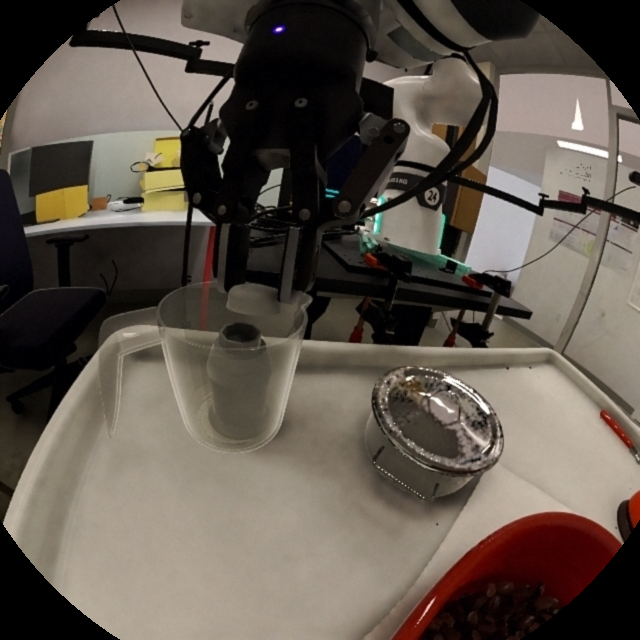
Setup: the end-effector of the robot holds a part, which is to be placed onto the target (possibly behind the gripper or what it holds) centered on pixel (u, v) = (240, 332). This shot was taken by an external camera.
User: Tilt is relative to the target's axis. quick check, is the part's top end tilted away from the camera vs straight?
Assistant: yes

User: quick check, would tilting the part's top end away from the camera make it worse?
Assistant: yes

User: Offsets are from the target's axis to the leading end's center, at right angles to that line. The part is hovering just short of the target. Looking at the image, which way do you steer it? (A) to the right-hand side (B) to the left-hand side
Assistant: B

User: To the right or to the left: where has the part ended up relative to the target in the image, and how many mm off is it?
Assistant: To the right, 6.5 mm
